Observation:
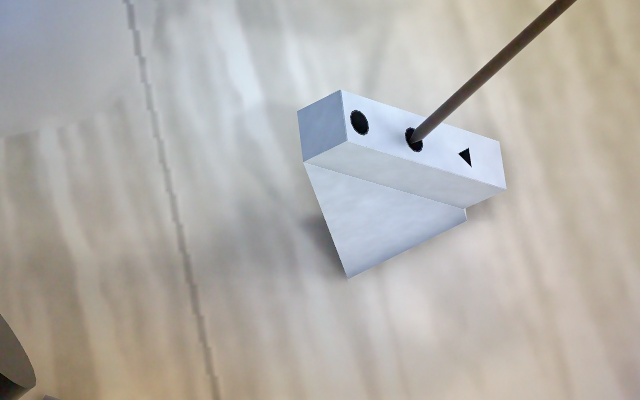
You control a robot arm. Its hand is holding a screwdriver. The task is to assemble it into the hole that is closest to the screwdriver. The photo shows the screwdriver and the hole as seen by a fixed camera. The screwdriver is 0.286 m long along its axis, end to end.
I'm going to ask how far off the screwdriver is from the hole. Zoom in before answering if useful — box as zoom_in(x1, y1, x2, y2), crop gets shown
zoom_in(390, 80, 490, 180)
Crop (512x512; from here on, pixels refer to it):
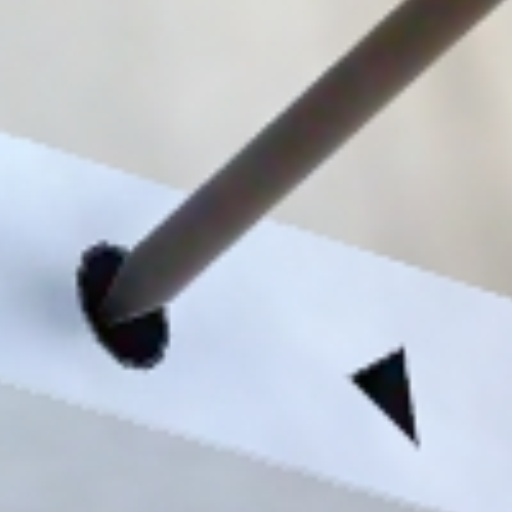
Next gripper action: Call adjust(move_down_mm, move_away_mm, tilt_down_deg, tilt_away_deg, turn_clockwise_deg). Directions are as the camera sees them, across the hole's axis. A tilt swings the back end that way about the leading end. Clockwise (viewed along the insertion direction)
adjust(-0.2, 3.4, 8, 25, 0)
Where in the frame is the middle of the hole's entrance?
(123, 306)
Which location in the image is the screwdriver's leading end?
(104, 317)
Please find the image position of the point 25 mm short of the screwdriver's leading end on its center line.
(229, 204)
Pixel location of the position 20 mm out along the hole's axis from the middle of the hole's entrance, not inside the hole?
(318, 213)
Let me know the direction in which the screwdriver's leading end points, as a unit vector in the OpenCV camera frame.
[-0.34, 0.32, 0.88]
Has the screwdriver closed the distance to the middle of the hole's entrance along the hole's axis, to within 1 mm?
yes
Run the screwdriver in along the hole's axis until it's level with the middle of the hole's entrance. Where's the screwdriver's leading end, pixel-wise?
(101, 319)
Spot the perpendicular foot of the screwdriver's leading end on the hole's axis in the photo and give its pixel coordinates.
(126, 304)
